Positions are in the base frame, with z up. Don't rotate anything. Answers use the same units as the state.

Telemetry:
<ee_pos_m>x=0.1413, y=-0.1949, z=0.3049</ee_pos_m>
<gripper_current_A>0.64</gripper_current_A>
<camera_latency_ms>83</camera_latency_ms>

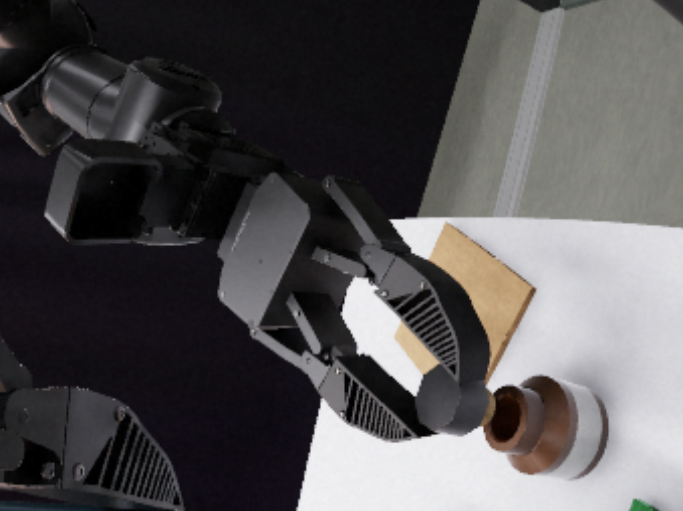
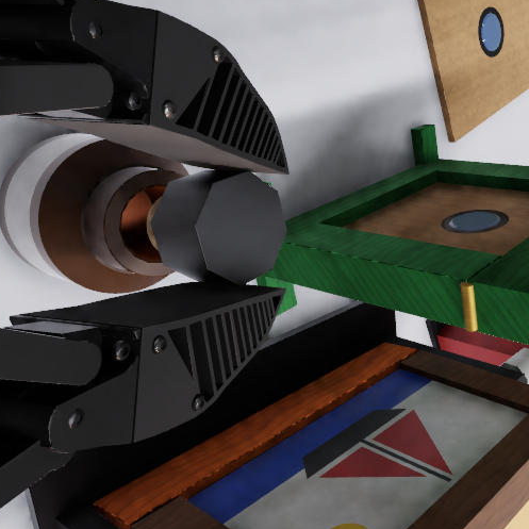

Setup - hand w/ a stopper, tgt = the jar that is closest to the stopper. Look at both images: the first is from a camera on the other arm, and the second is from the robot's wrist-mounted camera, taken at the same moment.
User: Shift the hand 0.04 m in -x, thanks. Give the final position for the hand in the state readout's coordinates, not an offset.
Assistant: x=0.1013, y=-0.1949, z=0.3049

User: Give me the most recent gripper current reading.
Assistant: 0.64 A
